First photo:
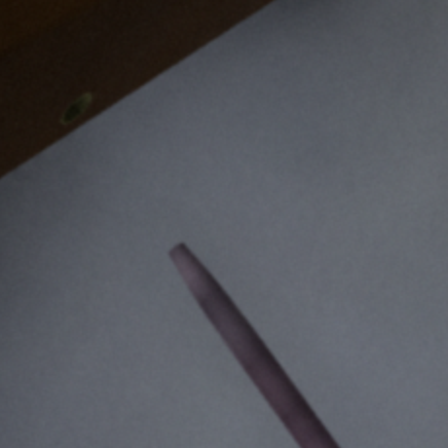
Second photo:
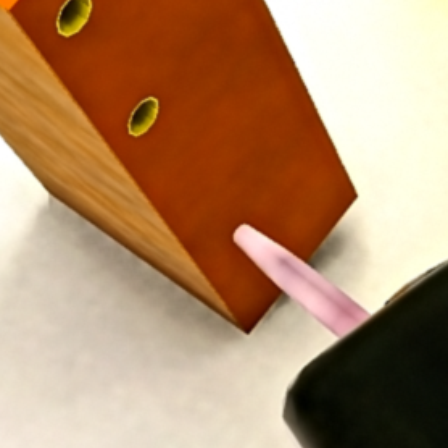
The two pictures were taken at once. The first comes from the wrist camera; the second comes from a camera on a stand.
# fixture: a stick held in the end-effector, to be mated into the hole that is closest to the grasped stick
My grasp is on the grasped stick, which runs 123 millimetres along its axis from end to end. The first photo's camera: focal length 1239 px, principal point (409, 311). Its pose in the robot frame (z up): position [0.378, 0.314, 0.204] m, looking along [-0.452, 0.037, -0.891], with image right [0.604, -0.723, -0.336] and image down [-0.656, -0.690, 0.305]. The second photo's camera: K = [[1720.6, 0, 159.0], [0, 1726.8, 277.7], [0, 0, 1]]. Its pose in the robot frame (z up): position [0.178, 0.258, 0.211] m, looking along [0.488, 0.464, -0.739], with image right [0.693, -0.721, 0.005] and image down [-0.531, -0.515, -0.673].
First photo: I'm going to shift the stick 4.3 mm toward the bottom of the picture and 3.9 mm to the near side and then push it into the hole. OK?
Not yet. That move goes the wrong way. Tilt the stick's rear end 10° toward the top of the picture, pivoting on its leading end. Shift the stick 4.3 mm toward the top of the picture and 3.9 mm to the near side. Then guide it straight in.
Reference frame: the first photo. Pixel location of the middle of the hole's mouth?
(76, 108)
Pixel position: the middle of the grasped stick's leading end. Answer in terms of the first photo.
(175, 248)
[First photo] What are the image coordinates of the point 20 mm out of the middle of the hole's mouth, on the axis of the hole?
(183, 211)
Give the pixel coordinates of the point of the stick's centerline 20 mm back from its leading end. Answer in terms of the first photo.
(261, 367)
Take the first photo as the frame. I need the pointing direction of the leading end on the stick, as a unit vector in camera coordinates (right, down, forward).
[-0.59, -0.81, 0.04]
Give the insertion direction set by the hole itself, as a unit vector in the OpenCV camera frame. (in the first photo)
[-0.72, -0.69, 0.04]
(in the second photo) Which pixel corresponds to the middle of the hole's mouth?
(143, 116)
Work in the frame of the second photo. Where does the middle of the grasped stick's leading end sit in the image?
(241, 233)
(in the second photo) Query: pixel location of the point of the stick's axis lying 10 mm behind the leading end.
(295, 277)
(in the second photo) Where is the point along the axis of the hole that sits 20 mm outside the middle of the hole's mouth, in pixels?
(261, 194)
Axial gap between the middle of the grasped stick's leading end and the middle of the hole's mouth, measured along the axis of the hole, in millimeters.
21.9 mm
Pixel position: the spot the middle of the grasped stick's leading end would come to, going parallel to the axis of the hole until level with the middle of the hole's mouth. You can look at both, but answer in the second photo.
(112, 145)
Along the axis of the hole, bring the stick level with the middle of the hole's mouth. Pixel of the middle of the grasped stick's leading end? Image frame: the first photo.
(61, 137)
